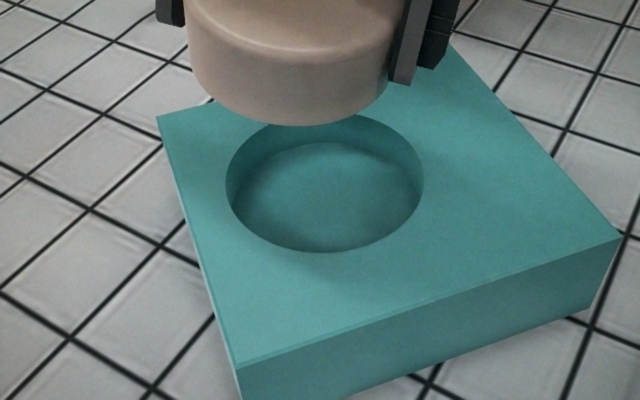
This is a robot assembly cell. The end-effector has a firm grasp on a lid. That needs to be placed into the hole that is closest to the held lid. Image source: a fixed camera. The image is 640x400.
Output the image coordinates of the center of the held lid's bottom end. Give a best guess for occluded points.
(292, 52)

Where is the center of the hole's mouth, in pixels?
(324, 175)

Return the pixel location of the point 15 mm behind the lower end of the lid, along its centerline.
(295, 12)

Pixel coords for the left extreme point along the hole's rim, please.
(225, 181)

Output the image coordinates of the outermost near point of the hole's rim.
(330, 252)

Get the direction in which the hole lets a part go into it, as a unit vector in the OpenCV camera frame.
[0.03, 0.68, 0.73]

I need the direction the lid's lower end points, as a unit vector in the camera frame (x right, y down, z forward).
[-0.08, 0.60, 0.79]

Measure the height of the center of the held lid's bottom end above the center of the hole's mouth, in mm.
39.2 mm

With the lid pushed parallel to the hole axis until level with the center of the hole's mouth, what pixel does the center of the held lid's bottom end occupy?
(299, 145)

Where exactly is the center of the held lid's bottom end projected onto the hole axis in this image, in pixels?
(320, 81)

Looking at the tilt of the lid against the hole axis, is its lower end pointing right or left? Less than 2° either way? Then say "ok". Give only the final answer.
Left

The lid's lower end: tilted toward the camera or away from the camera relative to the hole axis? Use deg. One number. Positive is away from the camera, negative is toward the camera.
6

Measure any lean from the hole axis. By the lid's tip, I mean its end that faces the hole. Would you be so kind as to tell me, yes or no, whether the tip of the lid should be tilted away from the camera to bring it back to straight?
No

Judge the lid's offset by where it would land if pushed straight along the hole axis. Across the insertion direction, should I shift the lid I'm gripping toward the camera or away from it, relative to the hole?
I should shift it toward the camera.

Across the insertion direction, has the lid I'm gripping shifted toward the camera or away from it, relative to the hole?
It has shifted away from the camera.

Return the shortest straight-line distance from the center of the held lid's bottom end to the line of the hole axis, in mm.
17.4 mm
